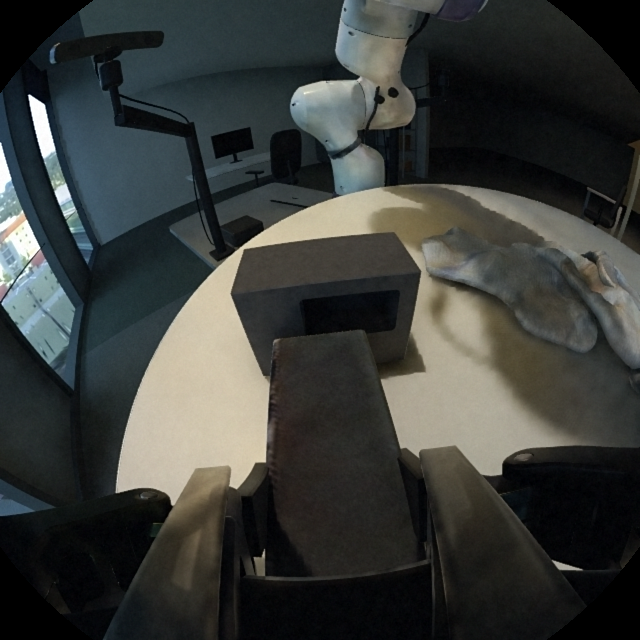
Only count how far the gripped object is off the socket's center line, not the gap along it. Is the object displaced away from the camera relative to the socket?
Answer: Yes
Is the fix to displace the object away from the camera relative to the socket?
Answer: No
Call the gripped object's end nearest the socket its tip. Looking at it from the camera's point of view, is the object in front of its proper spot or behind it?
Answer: behind
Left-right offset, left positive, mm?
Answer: 20 mm
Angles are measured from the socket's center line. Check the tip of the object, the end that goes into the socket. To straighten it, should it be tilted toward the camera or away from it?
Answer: Toward the camera
